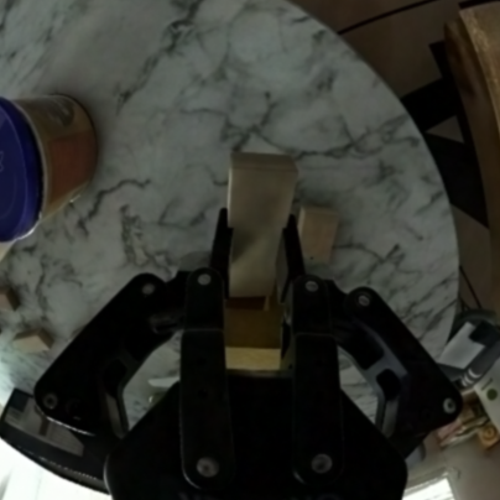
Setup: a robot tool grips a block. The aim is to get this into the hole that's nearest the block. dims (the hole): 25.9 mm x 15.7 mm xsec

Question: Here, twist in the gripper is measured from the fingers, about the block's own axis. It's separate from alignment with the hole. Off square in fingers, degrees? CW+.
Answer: -6°

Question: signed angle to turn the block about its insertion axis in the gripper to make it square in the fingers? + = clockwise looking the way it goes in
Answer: +6°

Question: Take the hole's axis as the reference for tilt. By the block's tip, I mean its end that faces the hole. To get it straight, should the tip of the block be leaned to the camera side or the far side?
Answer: Lean it 3° to the far side.

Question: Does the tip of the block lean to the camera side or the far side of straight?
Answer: It leans to the camera side, by 3°.

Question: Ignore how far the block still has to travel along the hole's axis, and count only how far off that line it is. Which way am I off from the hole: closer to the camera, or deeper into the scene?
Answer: Deeper into the scene.

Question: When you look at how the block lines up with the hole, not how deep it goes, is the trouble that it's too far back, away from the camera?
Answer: Yes

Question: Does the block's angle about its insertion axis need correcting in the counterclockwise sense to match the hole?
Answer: No.

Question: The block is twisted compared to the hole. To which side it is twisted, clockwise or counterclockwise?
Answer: Counterclockwise
